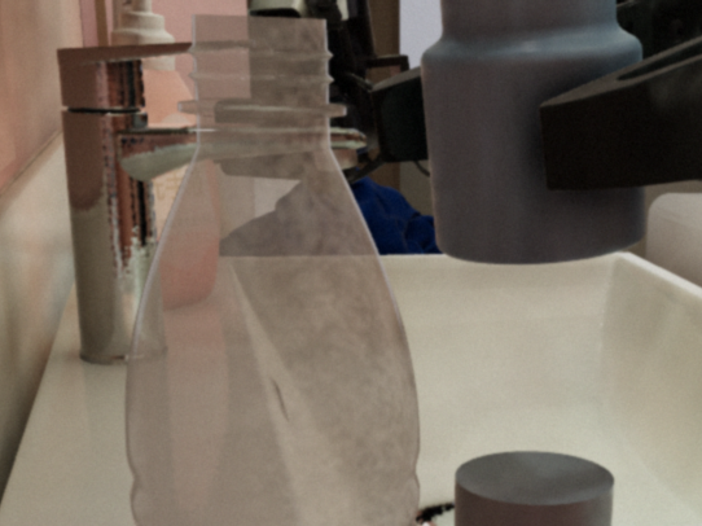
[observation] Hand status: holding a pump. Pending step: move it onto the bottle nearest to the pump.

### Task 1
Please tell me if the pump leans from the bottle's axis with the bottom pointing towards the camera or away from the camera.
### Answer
Away
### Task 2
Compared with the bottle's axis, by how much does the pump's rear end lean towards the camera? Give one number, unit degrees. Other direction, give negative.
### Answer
3
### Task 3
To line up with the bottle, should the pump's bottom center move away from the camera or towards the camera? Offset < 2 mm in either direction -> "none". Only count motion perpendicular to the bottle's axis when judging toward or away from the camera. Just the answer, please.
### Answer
Towards
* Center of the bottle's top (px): x=534, y=476
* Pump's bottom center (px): x=541, y=241
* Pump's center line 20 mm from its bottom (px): x=533, y=93
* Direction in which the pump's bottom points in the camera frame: [0.06, 0.91, 0.40]
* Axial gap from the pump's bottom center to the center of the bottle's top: 34 mm
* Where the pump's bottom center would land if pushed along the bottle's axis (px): x=532, y=467
